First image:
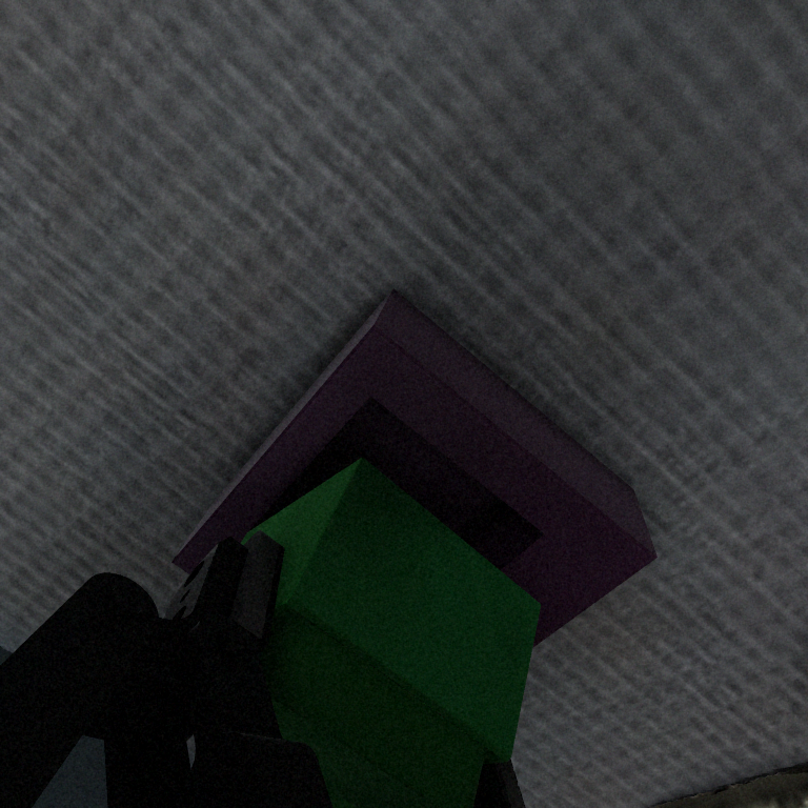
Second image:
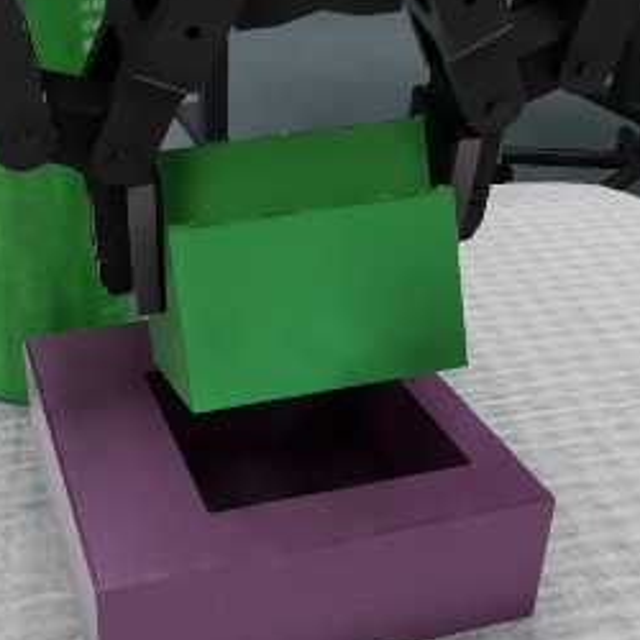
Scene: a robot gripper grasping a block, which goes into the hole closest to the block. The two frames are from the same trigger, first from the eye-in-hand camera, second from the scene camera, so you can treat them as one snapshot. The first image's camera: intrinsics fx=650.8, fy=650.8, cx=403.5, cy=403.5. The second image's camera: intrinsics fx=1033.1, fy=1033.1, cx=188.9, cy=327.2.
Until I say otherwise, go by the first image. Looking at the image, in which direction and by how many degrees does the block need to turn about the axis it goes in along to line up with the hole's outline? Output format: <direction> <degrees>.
counterclockwise 4.6
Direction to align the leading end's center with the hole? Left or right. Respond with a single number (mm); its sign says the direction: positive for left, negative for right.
0.3
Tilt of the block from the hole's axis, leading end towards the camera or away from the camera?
towards
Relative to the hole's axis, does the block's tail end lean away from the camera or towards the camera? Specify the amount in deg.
18.7° away
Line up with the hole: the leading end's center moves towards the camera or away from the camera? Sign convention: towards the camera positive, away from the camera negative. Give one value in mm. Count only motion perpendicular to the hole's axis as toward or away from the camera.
0.5
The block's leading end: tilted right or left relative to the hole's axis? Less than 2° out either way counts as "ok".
right
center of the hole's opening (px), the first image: (391, 532)
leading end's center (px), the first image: (384, 566)
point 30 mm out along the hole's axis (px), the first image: (374, 605)
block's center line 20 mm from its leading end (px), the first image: (357, 632)
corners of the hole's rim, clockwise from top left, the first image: (370, 396), (544, 534), (409, 644), (249, 530)
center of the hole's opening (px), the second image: (296, 415)
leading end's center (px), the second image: (296, 364)
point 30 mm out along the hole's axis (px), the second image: (301, 305)
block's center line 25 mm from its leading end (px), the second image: (284, 259)
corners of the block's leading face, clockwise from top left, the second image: (153, 362), (375, 325), (469, 366), (191, 413)
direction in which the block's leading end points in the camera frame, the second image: [0.13, 0.98, 0.17]
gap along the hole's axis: 14.4 mm
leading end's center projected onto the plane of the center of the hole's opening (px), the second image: (293, 414)
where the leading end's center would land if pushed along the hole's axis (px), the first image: (392, 533)
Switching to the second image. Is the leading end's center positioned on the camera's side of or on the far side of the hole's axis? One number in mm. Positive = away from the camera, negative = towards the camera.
0.1
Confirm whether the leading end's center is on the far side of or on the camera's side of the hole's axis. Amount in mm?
0.1 mm to the far side
